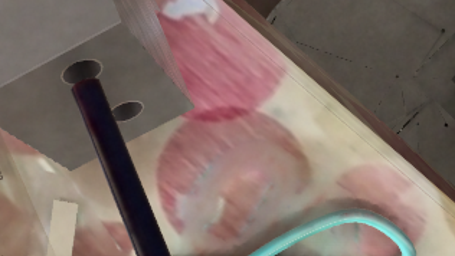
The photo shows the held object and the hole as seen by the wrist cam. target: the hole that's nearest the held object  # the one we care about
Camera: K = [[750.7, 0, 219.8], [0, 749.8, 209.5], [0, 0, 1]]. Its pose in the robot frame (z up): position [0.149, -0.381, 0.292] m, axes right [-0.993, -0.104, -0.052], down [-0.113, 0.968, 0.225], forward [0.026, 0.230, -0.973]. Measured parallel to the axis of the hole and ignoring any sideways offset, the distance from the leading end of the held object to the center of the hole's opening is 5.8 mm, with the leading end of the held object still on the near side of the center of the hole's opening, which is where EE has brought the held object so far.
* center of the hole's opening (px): [82, 72]
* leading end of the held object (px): [84, 84]
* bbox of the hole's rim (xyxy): [62, 60, 101, 84]
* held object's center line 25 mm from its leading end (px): [118, 166]
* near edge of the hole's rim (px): [78, 61]
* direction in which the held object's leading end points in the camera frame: [-0.38, -0.90, 0.18]
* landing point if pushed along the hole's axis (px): [78, 66]

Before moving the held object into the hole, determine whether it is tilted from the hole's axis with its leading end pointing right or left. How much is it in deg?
2 deg left

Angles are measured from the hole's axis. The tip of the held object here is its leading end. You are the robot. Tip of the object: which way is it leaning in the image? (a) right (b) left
b

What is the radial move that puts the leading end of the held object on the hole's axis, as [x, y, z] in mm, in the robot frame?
[-0.5, 1.5, -2.7]

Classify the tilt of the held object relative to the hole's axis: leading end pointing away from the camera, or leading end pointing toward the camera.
toward

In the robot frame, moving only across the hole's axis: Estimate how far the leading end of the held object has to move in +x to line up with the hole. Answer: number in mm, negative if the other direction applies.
-0.5

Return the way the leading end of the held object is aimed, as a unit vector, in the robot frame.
[0.49, -0.79, -0.36]

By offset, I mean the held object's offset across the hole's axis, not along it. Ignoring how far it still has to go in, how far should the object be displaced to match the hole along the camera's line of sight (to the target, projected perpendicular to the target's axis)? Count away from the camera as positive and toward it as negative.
+3.1 mm

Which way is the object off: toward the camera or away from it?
Toward the camera, 3.1 mm.

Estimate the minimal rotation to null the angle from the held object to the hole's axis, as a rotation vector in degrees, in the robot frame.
[8, 4, 1]
